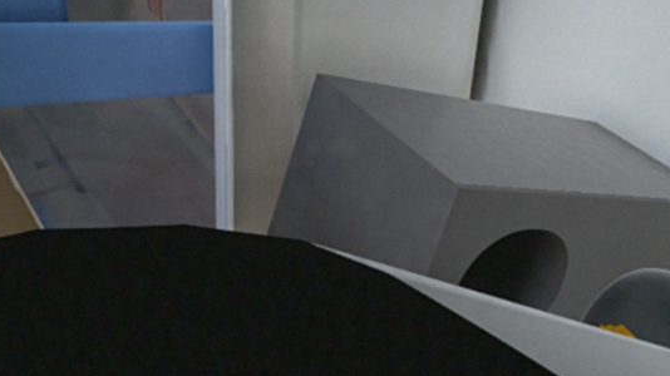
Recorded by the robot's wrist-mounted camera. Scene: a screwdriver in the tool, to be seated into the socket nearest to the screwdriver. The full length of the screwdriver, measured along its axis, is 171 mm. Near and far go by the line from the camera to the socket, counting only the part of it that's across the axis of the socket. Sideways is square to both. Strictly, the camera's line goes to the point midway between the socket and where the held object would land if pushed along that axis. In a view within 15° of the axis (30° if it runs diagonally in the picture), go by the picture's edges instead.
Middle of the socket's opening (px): x=511, y=290
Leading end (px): x=608, y=305
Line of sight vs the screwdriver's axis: 66°
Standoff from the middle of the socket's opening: 21.0 mm
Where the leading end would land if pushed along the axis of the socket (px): x=491, y=211
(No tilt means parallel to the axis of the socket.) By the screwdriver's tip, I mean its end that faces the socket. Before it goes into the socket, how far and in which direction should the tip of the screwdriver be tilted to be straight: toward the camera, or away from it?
7° away from the camera
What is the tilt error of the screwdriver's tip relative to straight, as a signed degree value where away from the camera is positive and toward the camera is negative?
-7°
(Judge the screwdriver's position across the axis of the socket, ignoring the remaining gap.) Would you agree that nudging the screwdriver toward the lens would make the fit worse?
Yes
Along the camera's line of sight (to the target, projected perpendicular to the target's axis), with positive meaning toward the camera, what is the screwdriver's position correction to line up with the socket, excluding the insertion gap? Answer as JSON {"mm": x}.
{"mm": -13.0}
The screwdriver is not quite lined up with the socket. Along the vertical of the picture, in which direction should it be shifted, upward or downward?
Downward
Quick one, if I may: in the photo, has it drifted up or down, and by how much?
Up, 5.9 mm
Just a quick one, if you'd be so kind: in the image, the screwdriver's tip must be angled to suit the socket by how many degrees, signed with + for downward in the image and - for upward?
+4°
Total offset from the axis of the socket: 14.3 mm
